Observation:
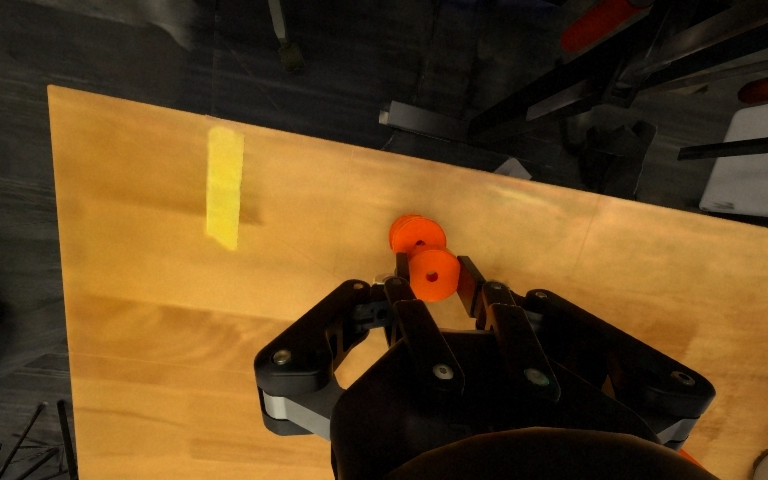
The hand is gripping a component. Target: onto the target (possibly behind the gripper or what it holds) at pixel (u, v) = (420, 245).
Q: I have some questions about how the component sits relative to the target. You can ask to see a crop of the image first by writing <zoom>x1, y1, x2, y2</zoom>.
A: <zoom>350, 180, 520, 350</zoom>
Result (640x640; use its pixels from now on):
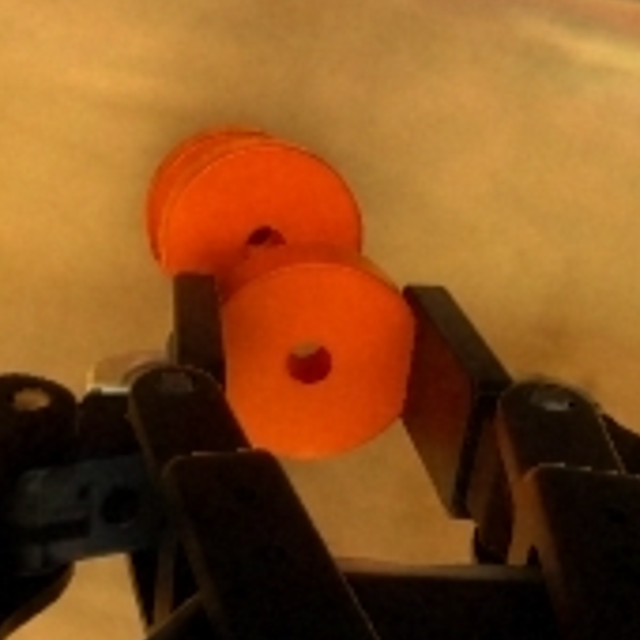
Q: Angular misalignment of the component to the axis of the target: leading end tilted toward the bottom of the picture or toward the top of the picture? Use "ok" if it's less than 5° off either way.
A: up
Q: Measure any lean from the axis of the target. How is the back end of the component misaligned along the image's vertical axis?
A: Tilted down
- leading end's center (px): (303, 337)
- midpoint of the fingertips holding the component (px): (302, 327)
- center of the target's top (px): (264, 244)
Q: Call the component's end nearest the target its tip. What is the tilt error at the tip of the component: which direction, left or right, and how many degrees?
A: Right, 5°
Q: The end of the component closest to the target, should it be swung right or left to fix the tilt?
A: It should be swung left.
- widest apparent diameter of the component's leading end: 213 px
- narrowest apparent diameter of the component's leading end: 187 px
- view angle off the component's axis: 28°
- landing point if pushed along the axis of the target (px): (289, 318)
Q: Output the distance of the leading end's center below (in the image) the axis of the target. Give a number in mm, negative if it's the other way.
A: 14.2
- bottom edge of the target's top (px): (261, 341)
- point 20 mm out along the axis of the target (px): (288, 273)
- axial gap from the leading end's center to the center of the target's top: 10.4 mm
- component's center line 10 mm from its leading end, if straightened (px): (317, 357)
